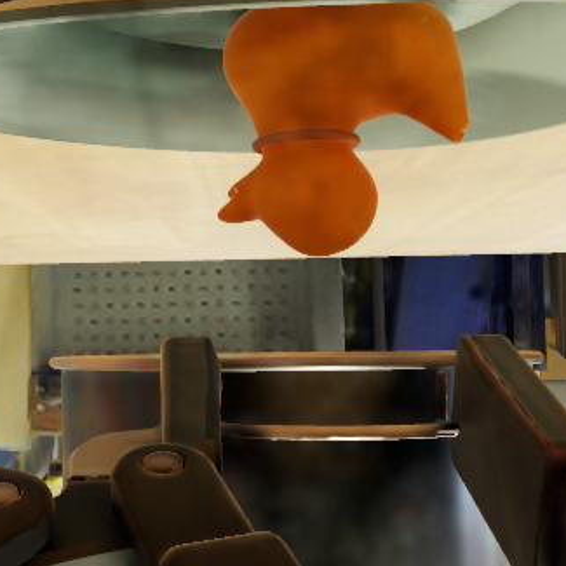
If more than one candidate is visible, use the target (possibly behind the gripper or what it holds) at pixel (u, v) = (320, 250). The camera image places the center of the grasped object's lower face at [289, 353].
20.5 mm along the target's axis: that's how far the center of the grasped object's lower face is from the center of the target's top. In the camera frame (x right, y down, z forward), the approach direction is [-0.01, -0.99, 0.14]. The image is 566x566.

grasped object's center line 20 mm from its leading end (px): [292, 455]
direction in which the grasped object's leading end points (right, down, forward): [-0.01, -0.99, 0.13]
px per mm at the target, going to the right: 5.0
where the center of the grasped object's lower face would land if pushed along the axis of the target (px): [285, 251]
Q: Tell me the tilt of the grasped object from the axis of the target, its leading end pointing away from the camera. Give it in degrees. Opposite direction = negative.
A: 0
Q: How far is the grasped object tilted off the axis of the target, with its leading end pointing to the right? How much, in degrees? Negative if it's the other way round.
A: 0
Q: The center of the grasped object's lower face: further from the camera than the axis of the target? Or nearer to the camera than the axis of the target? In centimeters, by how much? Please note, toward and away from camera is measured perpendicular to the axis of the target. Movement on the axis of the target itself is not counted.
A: Can't tell exactly from this view: somewhere between 0.30 cm nearer and 1.30 cm further. I'd look again from closer, or from another side.
